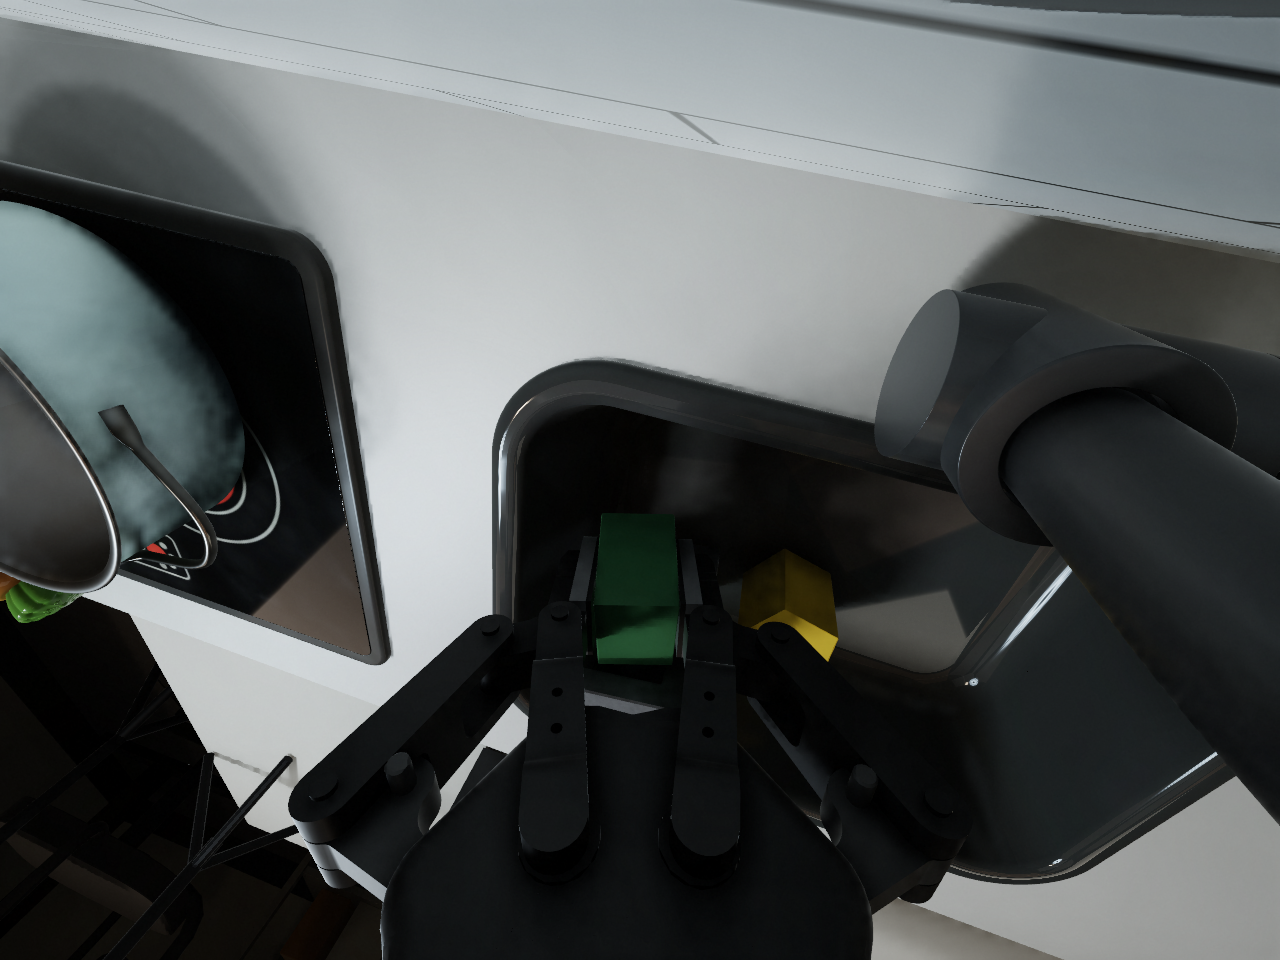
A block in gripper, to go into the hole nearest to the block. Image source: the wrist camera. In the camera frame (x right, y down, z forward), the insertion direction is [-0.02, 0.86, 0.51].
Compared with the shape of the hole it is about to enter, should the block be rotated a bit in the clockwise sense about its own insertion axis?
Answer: Yes
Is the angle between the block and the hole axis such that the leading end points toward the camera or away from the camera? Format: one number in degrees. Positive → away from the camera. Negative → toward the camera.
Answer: 12
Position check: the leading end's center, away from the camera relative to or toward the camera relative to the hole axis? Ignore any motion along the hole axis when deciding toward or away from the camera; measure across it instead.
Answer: Away
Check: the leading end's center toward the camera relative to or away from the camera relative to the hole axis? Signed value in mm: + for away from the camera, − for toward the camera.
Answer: 2
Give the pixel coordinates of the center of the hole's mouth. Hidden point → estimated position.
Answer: (635, 631)
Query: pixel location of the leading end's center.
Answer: (635, 616)
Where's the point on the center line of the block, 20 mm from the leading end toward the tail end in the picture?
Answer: (636, 585)
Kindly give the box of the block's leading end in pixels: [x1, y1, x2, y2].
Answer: [597, 574, 672, 665]
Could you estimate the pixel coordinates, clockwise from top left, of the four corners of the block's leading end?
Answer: (604, 574), (668, 575), (672, 665), (597, 664)
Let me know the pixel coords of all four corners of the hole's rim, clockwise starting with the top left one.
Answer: (613, 588), (680, 600), (661, 684), (581, 667)
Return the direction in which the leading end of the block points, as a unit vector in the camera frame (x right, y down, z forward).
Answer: [-0.02, 0.74, 0.67]
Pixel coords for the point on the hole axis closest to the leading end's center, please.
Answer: (635, 620)
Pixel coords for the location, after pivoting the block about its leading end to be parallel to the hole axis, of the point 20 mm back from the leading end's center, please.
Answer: (636, 576)
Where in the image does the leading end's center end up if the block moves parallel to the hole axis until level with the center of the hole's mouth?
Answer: (635, 627)
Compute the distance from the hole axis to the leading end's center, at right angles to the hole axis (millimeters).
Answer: 2
